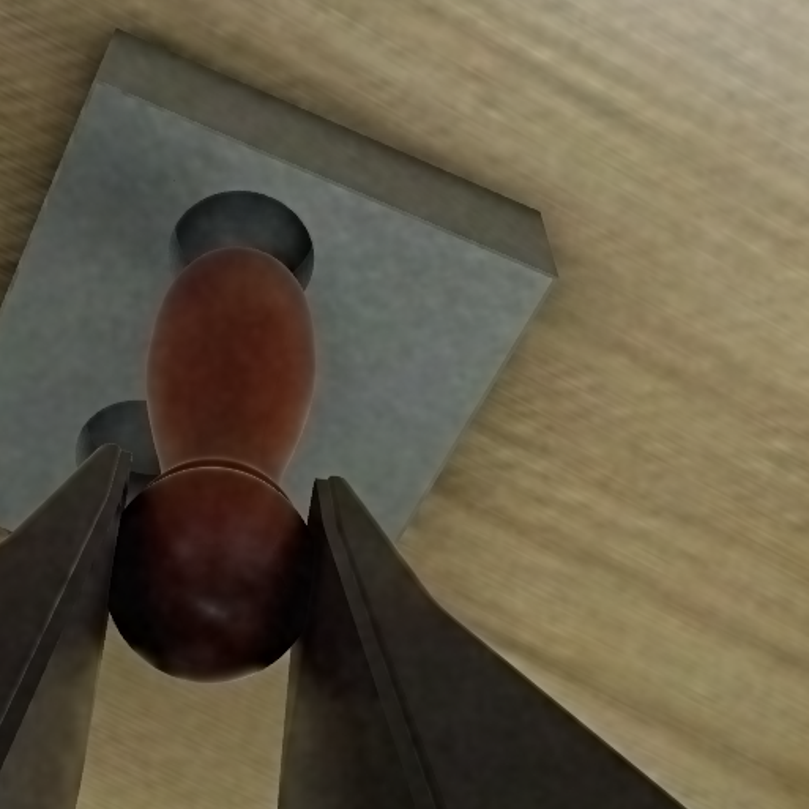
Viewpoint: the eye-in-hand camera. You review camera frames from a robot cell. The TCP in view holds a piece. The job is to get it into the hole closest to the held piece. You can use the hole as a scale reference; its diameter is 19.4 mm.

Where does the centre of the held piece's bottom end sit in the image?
(237, 308)

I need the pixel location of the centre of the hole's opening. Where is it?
(240, 258)

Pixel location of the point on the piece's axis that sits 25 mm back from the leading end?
(228, 389)

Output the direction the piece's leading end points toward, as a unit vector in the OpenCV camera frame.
[0.05, -0.34, 0.94]

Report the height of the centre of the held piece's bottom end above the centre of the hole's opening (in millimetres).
17

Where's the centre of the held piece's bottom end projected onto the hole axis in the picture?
(232, 319)

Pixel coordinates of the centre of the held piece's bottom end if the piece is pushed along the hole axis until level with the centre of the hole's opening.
(244, 247)

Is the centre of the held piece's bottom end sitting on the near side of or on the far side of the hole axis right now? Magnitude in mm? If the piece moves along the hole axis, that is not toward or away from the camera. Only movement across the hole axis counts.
2 mm to the near side

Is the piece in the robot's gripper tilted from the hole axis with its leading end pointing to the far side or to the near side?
far side

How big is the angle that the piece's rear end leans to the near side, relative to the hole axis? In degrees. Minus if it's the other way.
7

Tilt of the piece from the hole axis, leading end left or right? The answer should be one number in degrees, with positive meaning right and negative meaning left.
0
